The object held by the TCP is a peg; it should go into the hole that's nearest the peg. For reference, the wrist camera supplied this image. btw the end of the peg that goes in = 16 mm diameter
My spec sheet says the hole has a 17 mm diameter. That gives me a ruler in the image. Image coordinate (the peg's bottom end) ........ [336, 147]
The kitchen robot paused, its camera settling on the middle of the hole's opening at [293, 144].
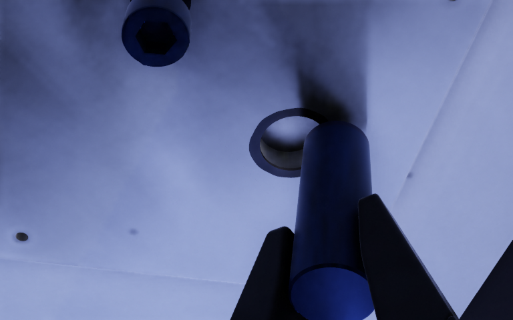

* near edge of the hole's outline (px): [287, 116]
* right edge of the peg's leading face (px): [369, 143]
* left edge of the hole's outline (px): [260, 151]
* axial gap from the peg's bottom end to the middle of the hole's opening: 5.0 mm
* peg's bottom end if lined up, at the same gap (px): [295, 156]
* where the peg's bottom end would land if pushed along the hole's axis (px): [333, 136]
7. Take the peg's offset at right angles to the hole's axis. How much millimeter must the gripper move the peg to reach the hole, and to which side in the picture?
10.1 mm to the left
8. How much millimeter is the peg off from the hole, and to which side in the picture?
10.1 mm to the right
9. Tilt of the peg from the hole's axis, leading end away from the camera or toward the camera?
away
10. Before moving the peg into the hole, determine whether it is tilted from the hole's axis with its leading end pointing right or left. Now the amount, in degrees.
right, 9°
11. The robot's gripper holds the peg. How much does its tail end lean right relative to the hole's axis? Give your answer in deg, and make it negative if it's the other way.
-9
